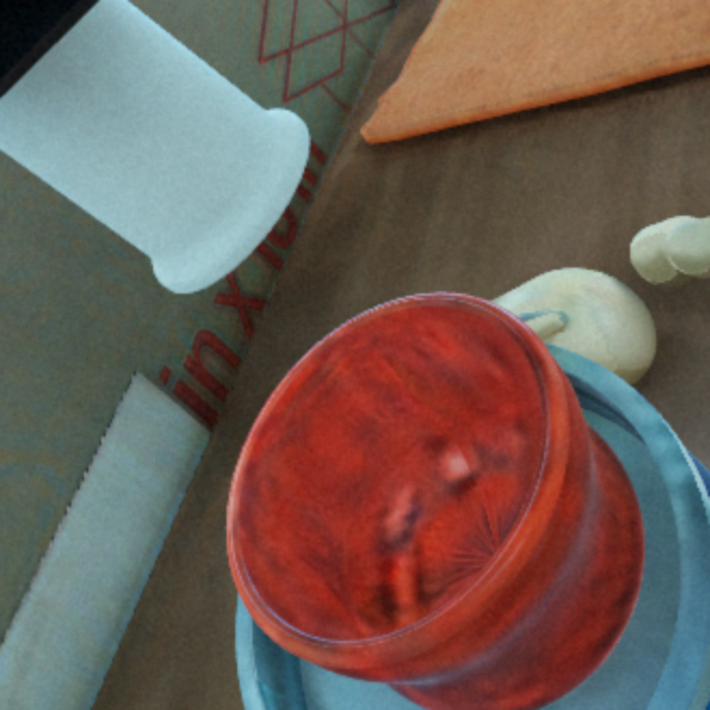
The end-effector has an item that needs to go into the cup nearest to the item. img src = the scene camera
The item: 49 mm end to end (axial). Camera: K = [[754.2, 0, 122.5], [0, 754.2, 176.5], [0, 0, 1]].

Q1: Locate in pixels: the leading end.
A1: [233, 204]
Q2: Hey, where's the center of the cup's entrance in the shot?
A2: [365, 448]
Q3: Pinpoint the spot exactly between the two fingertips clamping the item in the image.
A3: [52, 51]
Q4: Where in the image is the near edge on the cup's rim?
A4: [479, 568]
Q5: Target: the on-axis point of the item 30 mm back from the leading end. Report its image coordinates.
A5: [58, 71]
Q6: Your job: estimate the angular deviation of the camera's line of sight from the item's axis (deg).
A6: 68°
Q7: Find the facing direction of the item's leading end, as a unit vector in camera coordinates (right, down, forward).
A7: [0.78, 0.57, 0.25]
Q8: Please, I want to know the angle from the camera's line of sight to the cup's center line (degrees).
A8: 50°
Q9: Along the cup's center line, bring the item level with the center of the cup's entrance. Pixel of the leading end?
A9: [356, 315]
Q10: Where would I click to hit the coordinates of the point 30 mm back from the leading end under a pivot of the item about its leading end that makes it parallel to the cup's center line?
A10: [70, 57]
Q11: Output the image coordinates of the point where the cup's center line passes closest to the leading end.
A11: [216, 323]
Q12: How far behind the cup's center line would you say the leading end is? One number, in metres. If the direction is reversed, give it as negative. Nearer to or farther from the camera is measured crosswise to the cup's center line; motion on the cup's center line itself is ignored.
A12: 0.0196
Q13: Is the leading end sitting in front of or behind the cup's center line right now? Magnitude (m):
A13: behind, 0.0196 m
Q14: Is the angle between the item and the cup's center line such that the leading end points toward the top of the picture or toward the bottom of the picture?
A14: up
